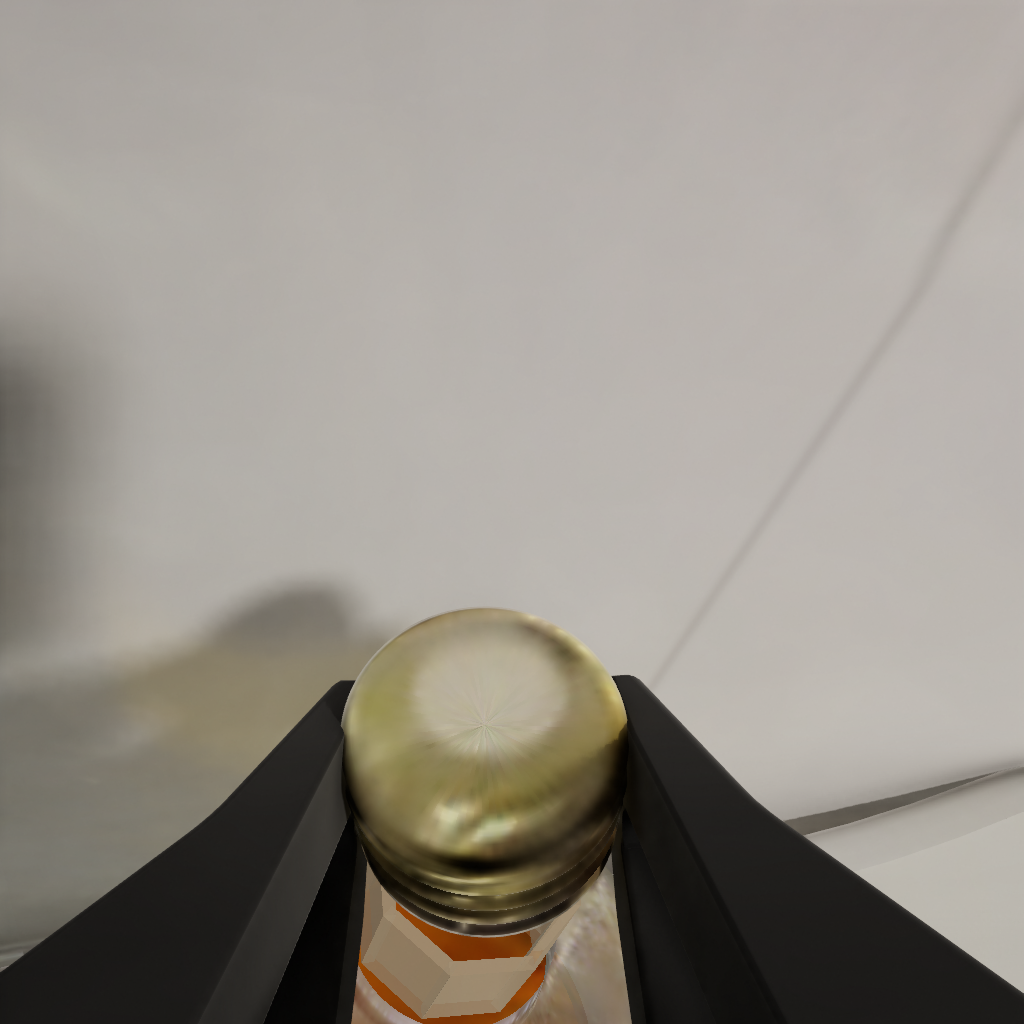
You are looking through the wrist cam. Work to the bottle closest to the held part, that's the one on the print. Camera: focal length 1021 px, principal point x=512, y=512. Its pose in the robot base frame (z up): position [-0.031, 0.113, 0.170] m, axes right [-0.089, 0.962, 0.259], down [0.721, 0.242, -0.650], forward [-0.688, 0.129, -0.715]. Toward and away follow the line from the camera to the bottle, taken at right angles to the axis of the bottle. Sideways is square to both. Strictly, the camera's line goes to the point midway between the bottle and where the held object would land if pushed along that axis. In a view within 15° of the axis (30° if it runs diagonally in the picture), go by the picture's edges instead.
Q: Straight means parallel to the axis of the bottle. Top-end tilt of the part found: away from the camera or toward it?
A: The top end is tilted 11.4° toward the camera.
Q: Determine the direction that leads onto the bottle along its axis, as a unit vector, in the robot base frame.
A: [0.00, 0.00, -1.00]
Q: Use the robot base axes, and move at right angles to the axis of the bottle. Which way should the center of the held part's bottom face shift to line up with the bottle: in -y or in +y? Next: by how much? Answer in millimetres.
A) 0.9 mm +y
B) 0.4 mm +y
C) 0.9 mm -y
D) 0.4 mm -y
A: A
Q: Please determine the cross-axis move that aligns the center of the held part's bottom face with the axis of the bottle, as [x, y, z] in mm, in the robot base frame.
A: [5.8, 0.9, 0.0]
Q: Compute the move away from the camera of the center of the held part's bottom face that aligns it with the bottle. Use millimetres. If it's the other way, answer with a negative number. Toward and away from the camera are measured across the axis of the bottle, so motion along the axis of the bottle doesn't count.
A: -5.1
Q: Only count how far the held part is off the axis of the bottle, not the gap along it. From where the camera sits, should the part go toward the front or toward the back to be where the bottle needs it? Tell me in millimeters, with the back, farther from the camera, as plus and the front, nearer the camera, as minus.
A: -5.1 mm
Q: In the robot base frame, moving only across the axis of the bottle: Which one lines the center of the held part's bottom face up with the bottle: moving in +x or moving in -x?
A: +x
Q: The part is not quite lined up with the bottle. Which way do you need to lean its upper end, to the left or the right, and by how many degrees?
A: To the right, 9.2°
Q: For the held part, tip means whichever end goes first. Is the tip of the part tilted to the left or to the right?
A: The tip is tilted to the right.
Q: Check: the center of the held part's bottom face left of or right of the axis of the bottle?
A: Left
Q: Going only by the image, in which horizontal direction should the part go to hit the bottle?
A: Rightward
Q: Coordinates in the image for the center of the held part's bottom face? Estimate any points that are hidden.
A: x=488, y=800
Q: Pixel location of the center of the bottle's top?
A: x=480, y=869
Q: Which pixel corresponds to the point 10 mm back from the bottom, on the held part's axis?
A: x=489, y=764
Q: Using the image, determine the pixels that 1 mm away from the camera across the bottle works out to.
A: 8.6
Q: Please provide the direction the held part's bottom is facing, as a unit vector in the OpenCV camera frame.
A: [-0.03, 0.59, 0.80]
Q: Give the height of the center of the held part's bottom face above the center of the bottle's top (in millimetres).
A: 4.5
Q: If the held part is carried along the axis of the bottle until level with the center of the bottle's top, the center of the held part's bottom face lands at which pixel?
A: x=478, y=817
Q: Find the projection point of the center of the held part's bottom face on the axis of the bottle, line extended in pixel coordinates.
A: x=490, y=852
